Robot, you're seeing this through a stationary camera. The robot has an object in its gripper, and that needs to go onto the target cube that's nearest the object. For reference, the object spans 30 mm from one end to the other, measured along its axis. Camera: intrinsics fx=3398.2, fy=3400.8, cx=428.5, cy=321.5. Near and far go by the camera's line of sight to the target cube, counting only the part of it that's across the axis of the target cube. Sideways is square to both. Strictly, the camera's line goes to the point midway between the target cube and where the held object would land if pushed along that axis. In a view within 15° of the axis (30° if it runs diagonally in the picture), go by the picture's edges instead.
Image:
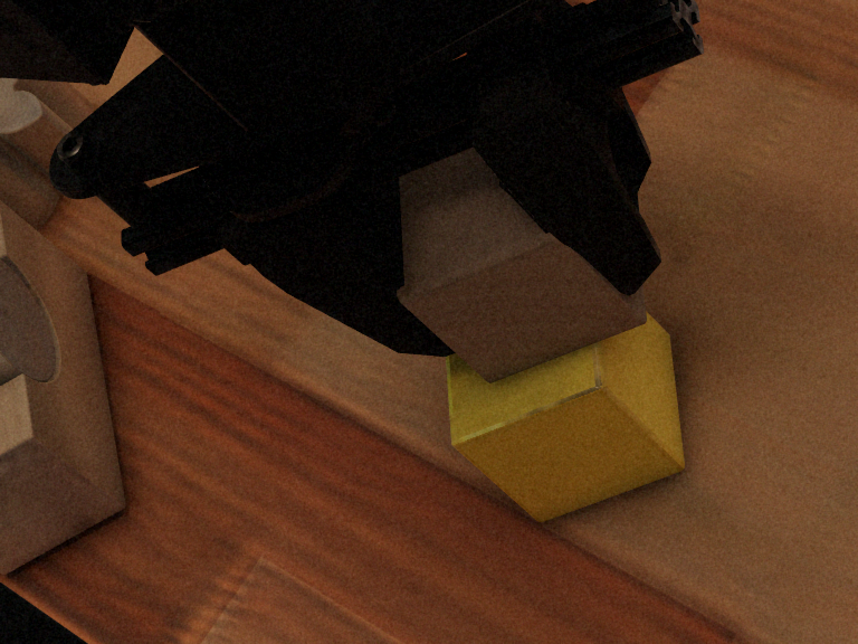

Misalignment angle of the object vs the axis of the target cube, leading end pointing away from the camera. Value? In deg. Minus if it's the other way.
+1
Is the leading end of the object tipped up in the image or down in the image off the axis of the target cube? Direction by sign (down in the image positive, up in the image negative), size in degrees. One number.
0
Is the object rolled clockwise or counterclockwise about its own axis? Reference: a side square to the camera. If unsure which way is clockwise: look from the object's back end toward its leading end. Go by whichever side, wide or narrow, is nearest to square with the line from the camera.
clockwise
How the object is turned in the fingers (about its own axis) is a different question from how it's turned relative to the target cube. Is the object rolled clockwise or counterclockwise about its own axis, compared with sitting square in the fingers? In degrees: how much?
1° counterclockwise
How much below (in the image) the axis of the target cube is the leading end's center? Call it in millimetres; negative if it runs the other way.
-12.3
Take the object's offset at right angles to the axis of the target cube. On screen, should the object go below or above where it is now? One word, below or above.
below
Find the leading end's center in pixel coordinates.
x=561, y=284
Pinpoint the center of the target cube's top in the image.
x=518, y=346
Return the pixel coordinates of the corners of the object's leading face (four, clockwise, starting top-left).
x=478, y=245, x=632, y=183, x=648, y=325, x=490, y=386
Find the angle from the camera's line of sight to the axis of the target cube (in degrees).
44
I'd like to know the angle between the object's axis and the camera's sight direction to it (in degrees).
43
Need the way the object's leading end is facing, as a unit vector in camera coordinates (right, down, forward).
[0.52, 0.47, 0.71]
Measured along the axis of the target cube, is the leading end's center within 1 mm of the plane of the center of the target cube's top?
yes
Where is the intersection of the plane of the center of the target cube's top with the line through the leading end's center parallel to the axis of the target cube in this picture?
x=562, y=285
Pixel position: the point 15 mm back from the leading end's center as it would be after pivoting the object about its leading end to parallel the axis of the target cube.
x=516, y=239
